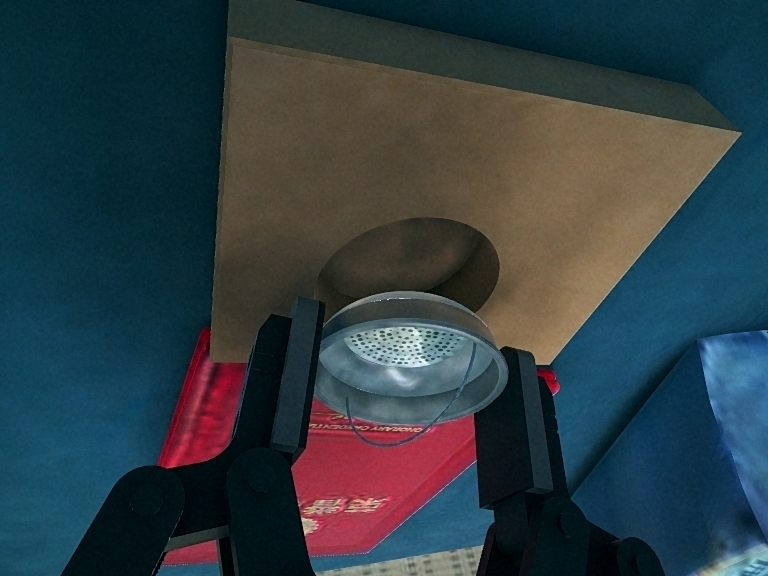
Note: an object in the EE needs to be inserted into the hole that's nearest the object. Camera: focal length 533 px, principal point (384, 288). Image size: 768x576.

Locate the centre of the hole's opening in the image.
(408, 289)
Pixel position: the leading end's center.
(405, 333)
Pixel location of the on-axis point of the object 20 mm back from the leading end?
(405, 399)
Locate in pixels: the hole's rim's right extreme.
(499, 265)
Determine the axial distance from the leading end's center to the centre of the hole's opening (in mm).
10.8
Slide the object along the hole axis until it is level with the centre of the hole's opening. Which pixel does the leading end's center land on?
(397, 302)
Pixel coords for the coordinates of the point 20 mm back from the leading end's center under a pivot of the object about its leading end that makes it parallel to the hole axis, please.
(420, 397)
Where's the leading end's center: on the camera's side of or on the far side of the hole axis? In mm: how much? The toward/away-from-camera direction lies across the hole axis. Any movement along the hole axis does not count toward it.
4.6 mm to the far side
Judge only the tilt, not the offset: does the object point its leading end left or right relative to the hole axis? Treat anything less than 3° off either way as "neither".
right
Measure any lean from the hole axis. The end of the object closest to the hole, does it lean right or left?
It leans right.
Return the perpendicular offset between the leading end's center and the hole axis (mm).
6.0
